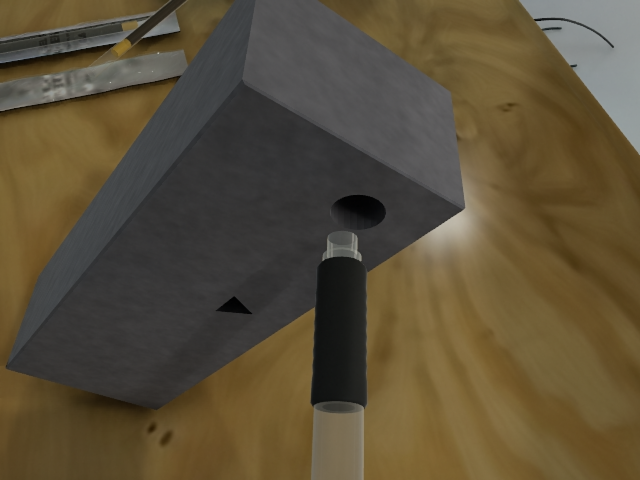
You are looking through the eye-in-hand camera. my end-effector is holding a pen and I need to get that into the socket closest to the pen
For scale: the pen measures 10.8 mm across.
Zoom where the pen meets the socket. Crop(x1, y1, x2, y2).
crop(180, 150, 500, 470)
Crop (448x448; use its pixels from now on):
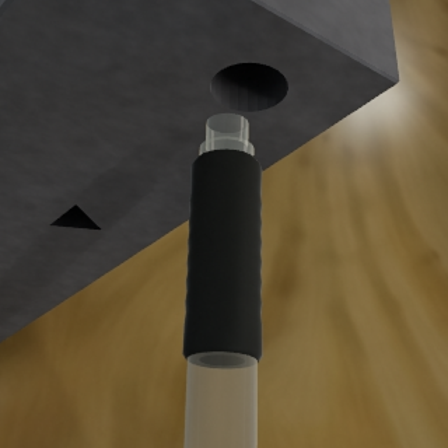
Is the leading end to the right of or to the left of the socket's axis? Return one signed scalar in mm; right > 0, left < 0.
-3.4
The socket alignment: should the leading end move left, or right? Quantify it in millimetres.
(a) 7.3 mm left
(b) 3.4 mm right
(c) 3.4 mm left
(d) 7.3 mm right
b
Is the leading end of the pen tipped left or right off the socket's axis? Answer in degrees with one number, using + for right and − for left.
0
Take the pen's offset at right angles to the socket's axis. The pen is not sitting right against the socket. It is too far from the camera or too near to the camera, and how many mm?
Too near to the camera, by 0.7 mm.
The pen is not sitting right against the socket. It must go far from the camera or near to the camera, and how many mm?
Far from the camera, by 0.7 mm.
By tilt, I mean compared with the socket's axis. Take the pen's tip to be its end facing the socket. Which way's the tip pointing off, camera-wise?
Toward the camera.
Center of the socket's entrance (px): [249, 88]
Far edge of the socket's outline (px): [248, 111]
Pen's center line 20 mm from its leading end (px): [224, 243]
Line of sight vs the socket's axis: 51°
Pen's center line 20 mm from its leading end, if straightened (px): [224, 235]
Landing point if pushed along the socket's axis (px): [228, 85]
